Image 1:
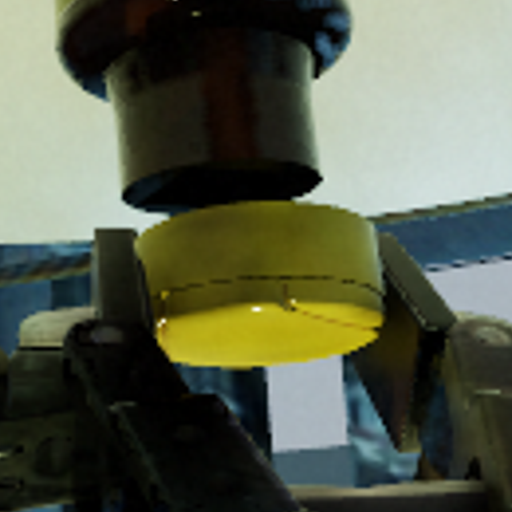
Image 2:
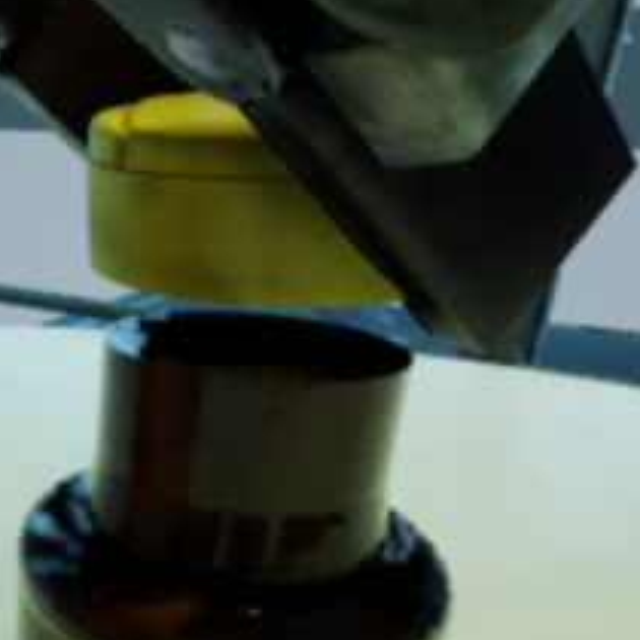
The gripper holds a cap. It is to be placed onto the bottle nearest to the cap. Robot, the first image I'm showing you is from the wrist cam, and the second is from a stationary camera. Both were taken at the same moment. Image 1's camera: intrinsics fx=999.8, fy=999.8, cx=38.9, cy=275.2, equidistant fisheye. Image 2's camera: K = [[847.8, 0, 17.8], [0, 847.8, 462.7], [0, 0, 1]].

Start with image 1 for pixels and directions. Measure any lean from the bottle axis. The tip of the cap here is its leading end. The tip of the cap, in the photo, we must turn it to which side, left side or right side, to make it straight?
left

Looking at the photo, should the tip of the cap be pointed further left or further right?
It should be pointed further left.

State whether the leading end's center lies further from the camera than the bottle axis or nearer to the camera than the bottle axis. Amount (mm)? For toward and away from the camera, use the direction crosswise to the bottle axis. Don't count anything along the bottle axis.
Further, 6.2 mm

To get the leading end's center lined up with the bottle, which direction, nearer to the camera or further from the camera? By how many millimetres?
Nearer, 6.2 mm

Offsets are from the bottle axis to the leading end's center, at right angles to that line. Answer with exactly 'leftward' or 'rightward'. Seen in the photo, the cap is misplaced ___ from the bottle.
rightward

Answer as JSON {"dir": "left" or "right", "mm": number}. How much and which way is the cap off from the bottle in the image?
{"dir": "right", "mm": 4.4}

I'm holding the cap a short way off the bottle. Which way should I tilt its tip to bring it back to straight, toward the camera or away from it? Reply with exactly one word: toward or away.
toward
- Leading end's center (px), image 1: [254, 242]
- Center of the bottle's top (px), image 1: [221, 189]
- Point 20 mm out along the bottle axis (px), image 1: [233, 315]
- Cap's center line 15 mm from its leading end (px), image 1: [260, 333]
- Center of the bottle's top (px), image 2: [252, 341]
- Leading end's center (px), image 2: [264, 259]
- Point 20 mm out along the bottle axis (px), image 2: [278, 143]
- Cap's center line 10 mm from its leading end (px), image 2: [274, 166]
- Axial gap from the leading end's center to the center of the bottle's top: 7.7 mm
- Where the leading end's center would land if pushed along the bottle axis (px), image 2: [256, 326]
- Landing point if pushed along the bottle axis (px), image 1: [249, 197]
